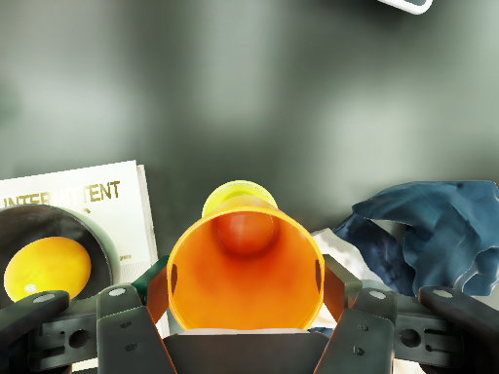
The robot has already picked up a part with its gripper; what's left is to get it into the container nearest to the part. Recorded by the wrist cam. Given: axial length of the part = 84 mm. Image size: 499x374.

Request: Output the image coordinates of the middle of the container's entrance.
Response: (240, 219)
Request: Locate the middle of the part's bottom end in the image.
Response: (245, 227)
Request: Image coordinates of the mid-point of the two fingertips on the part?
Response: (246, 267)
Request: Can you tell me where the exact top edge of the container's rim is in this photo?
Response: (240, 182)
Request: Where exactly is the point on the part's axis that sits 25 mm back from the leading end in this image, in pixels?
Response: (245, 238)
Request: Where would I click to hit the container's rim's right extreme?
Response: (277, 219)
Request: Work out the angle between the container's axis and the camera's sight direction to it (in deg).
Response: 7
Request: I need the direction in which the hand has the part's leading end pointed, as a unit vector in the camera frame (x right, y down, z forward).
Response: [-0.02, -0.16, 0.99]
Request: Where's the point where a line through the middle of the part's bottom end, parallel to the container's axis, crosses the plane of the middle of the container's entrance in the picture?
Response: (244, 221)
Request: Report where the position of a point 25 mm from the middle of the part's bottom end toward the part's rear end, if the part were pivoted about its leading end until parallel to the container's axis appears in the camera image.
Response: (246, 232)
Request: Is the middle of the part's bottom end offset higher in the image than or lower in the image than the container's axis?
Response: lower
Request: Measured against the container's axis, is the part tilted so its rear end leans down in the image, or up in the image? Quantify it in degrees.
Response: 10 deg down
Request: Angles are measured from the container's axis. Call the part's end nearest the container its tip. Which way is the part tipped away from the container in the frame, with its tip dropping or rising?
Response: rising
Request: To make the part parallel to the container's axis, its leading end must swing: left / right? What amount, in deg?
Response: 1 deg left
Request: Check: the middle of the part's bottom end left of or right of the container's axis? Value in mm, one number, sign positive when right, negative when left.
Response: 4.0
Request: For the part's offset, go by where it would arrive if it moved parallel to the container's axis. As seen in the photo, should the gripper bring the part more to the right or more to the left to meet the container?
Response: It should bring it more to the left.
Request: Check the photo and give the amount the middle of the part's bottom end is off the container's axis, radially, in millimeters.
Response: 4.5
